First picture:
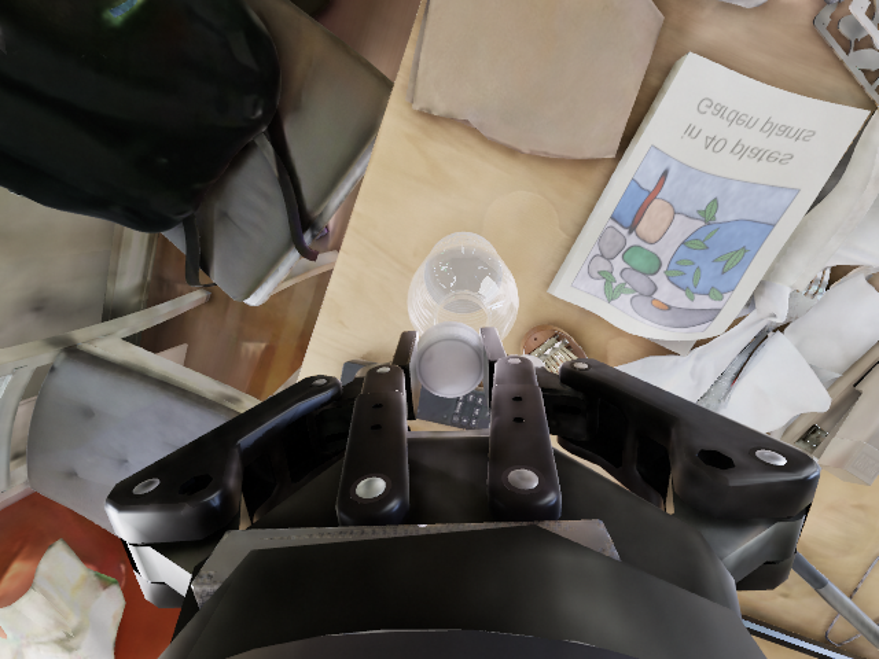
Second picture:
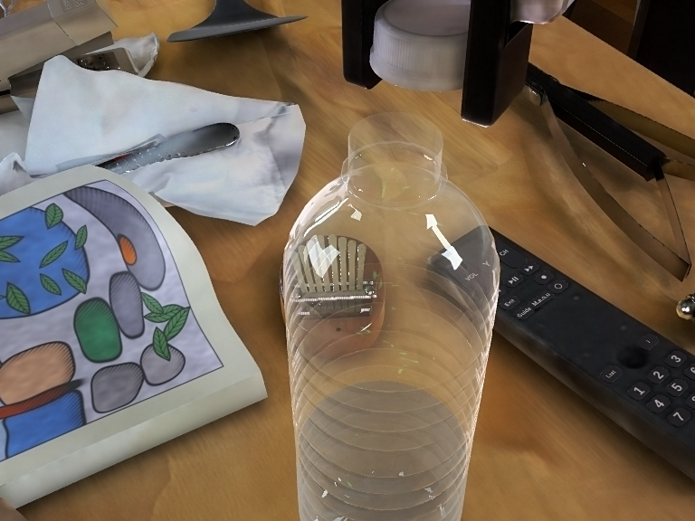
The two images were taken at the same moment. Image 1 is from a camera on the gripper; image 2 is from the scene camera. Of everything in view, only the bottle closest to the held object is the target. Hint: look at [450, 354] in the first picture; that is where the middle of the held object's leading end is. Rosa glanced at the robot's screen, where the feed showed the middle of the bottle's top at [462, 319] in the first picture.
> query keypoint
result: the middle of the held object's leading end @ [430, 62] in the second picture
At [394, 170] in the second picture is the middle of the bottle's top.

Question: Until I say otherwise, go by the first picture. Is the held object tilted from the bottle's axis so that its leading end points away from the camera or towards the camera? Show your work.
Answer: If it were straight, the held object would be seen about 21° from end-on
It's seen about 25° from end-on
Its back end leans 25 - 21 = 4° away from the camera, so its leading end points towards the camera
Answer: Towards

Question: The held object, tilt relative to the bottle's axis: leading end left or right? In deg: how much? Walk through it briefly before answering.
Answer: Leading end at [450, 354]
10 mm back along its center line: [450, 365]
If it were straight, that would be at [449, 363]
The difference has a component of 1.2 px right
At about 2.64 px/mm, that's 1.2 / 2.64 = 0.5 mm
Its back end leans asin(0.5 / 10) = 3° that way, so its leading end points left
Answer: Left, 3°

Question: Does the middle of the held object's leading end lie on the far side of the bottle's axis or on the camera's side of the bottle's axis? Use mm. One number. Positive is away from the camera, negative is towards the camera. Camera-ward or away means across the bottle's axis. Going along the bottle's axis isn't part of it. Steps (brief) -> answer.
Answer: The first picture: leading end at [450, 354], bottle at [462, 319]
The second picture: leading end at [430, 62], bottle at [394, 170]
Let g be the gap along the axis, d the offset away from the first picture's camera, and s the offset to the right in the first picture
s ≈ -4.2 mm
In the first picture it looks 14.2 mm out along the axis: 0.27 g + 0.96 d + 0.04 s = 14.2
In the second picture it looks 25.4 mm out along the axis: 0.78 g + 0.51 d + 0.35 s = 25.4
Solving: g = 30.2 mm, d = 6.5 mm
Answer: 6.5
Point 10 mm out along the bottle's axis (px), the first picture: [462, 325]
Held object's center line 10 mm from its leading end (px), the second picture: [432, 22]
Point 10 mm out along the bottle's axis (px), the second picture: [395, 138]
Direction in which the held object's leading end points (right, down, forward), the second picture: [0.00, 0.77, 0.64]
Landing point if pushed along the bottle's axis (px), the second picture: [422, 164]
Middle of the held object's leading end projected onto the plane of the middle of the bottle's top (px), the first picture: [452, 331]
